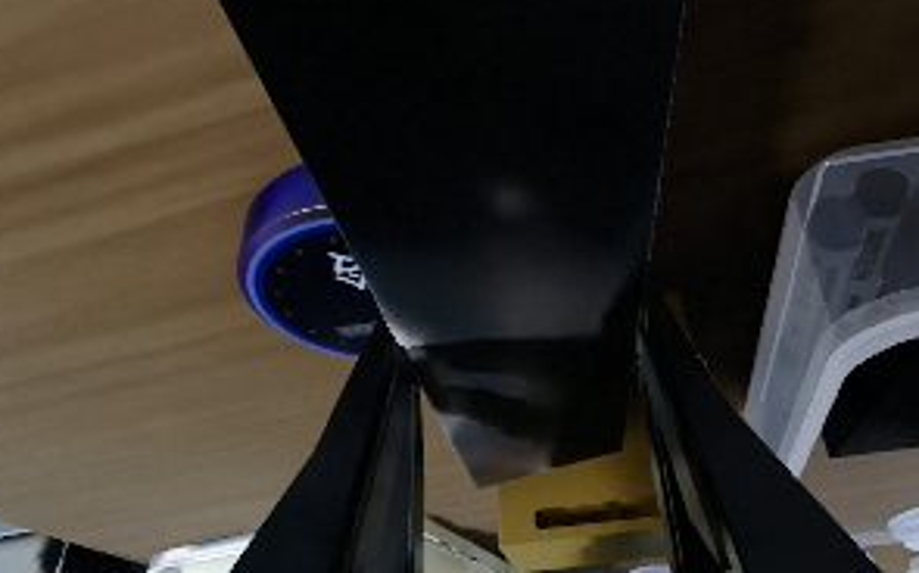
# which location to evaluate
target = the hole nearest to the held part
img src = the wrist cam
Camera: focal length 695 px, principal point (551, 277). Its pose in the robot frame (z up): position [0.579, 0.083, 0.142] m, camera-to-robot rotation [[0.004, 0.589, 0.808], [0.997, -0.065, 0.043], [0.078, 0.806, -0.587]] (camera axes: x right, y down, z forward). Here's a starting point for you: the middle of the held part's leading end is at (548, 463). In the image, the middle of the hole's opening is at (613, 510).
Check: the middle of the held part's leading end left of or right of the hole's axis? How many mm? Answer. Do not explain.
Left, 14.7 mm
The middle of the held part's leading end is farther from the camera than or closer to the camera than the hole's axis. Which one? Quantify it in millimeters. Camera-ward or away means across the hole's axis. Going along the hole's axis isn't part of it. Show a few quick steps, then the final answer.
Leading end at (548, 463), hole at (613, 510)
Gap along the axis ≈ 7.6 mm
Pushed straight in, it lands at (551, 472)
Its miss has a component of 55.8 px farther from the camera
Scale that way ≈ 3.18 px/mm
Offset = 55.8 / 3.18 = 17.5 mm
So: Farther, 17.5 mm
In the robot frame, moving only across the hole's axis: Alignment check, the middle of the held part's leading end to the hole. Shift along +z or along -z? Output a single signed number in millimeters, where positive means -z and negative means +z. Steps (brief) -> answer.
Move right ≈ 14.7 mm, along [-0.13, 0.97, -0.20]
Move farther from the camera ≈ -17.6 mm, along [0.03, -0.20, -0.98]
z: 14.7 × -0.2 + -17.6 × -0.98 = 14.3 mm
So: -14.3
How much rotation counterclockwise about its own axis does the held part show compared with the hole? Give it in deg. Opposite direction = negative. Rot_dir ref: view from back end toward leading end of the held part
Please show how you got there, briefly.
Across its leading end, its midline runs from (473, 483) to (621, 444)
Matched to the hole, that would run from (471, 471) to (624, 456)
So it's rolled about 10° counterclockwise
So: 10
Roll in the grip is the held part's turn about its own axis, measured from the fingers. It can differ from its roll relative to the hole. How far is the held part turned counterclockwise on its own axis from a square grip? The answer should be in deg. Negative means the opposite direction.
10
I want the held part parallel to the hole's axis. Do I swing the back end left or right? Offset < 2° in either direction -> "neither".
Left
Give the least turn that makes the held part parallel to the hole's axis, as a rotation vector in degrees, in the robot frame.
[1, -4, 5]
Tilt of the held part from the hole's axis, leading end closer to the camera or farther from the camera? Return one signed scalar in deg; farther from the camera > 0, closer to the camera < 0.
5
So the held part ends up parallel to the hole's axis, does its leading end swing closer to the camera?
Yes
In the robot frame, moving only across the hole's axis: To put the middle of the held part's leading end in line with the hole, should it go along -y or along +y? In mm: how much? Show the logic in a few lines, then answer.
Move right ≈ 14.7 mm, along [-0.13, 0.97, -0.20]
Move farther from the camera ≈ -17.6 mm, along [0.03, -0.20, -0.98]
y: 14.7 × 0.97 + -17.6 × -0.2 = 17.8 mm
So: +y, 17.8 mm
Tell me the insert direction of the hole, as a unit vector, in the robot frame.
[0.99, 0.13, 0.00]
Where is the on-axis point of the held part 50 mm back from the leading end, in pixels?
(538, 404)
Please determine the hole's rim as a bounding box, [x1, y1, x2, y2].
[533, 491, 695, 530]
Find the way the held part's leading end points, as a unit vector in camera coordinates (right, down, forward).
[0.04, 0.52, 0.85]
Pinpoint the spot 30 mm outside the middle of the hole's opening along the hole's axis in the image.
(606, 476)
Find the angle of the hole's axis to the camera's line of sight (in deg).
17°
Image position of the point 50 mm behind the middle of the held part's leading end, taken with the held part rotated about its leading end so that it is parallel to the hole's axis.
(519, 392)
